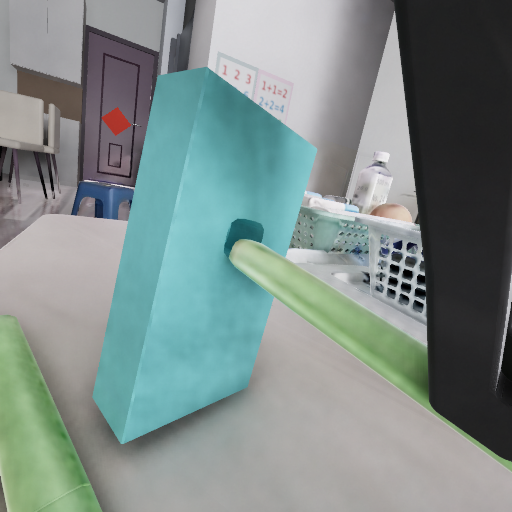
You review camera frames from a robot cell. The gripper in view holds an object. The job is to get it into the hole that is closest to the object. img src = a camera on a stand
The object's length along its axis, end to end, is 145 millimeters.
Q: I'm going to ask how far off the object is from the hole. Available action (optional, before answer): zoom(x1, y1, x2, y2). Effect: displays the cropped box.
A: zoom(130, 130, 390, 390)
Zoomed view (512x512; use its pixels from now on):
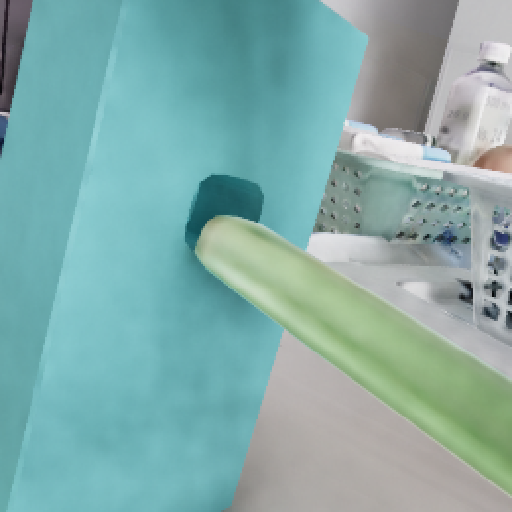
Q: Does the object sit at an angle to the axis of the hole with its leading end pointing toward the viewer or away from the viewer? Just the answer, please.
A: Toward
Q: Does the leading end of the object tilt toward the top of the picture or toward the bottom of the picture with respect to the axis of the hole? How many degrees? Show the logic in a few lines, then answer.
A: Leading end at (217, 234)
30 mm back along its center line: (358, 330)
If it were straight, that would be at (365, 295)
The difference has a component of 36.3 px toward the bottom of the picture
At about 6.91 px/mm, that's 36.3 / 6.91 = 5.3 mm
Its tail end leans asin(5.3 / 30) = 10° that way, so its leading end points toward the top of the picture
So: 10° up
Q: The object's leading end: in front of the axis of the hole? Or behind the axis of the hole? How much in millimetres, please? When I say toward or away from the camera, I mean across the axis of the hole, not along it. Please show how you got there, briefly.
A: Leading end at (217, 234), hole at (226, 216)
Gap along the axis ≈ 3.3 mm
Pushed straight in, it lands at (205, 229)
Its miss has a component of 15.5 px toward the viewer
Scale that way ≈ 3.72 px/mm
Offset = 15.5 / 3.72 = 4.2 mm
So: 4.2 mm in front
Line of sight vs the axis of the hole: 49°
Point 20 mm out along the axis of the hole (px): (313, 249)
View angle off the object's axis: 57°
